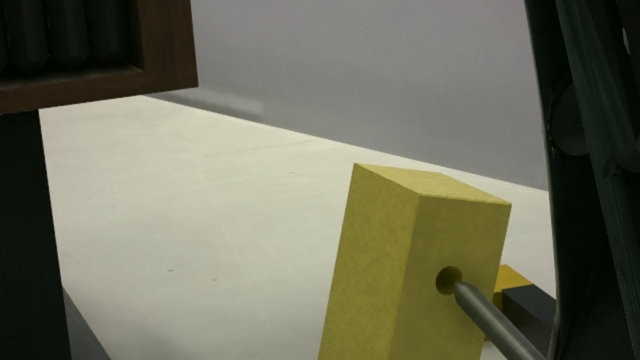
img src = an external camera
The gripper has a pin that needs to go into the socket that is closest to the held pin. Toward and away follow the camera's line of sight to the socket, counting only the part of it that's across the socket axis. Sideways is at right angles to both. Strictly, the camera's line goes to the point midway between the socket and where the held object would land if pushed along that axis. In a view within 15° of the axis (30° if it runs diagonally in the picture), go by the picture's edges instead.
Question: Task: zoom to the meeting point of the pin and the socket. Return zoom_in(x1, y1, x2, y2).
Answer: zoom_in(410, 220, 540, 350)
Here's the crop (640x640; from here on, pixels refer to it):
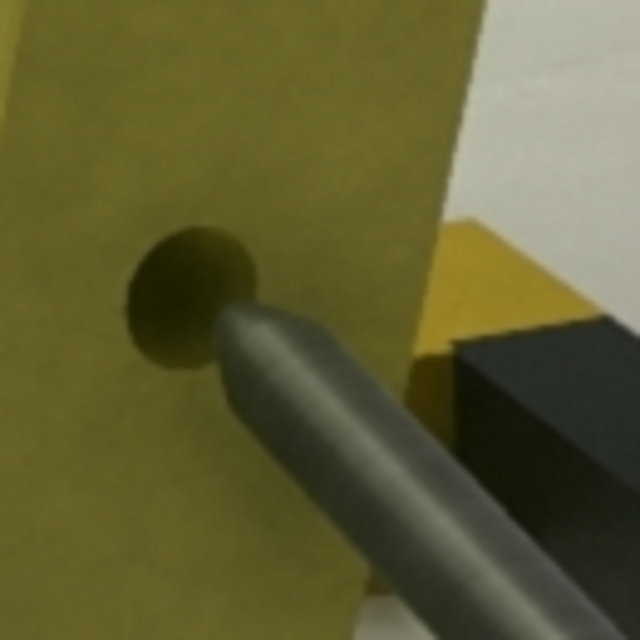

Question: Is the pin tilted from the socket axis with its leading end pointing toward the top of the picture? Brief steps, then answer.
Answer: Leading end at (236, 324)
20 mm back along its center line: (433, 536)
If it were straight, that would be at (464, 458)
The difference has a component of 82.8 px toward the bottom of the picture
At about 22.68 px/mm, that's 82.8 / 22.68 = 3.7 mm
Its tail end leans asin(3.7 / 20) = 11° that way, so its leading end points toward the top of the picture
=> yes

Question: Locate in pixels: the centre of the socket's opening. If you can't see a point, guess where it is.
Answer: (192, 298)

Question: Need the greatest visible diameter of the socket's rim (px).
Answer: 151

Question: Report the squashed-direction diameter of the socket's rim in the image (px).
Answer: 125

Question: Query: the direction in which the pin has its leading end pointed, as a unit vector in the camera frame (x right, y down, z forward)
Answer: [-0.33, -0.39, 0.86]

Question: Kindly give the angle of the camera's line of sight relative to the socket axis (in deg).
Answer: 35

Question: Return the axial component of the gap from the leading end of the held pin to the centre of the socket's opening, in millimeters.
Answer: 3.8

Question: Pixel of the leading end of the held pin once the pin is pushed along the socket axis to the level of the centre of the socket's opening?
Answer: (196, 300)

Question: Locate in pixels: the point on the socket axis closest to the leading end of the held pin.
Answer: (232, 322)
